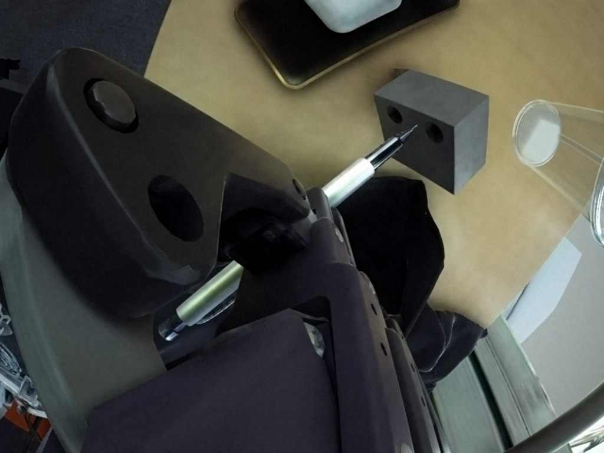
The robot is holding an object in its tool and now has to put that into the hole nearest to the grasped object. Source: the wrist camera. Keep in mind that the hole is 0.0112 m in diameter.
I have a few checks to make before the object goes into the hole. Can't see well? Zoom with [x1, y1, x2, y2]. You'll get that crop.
[360, 70, 460, 170]
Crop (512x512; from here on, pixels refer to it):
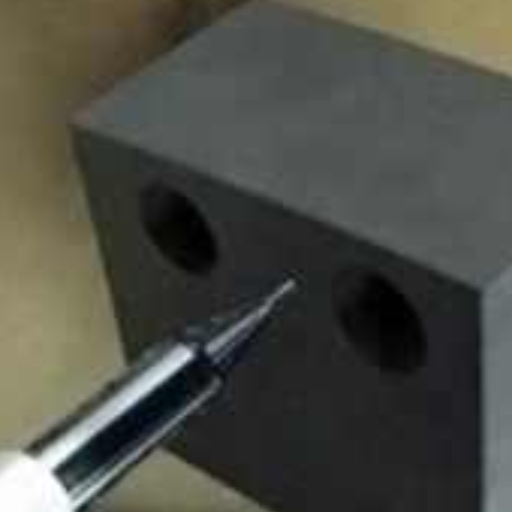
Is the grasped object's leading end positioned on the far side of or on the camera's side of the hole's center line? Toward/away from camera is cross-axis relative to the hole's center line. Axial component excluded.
camera's side
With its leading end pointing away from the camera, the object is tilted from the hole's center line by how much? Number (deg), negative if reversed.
1.5
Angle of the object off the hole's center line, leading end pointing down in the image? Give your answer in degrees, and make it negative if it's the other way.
-0.8
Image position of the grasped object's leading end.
[291, 285]
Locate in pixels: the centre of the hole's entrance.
[377, 320]
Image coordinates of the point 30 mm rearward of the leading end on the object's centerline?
[75, 464]
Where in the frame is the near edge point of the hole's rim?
[404, 299]
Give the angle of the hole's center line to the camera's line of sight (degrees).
53.3°
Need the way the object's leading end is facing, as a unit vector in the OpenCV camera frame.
[0.76, -0.63, 0.13]
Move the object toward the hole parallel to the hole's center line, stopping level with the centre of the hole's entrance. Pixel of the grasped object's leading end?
[348, 240]
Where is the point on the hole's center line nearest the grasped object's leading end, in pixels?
[322, 366]
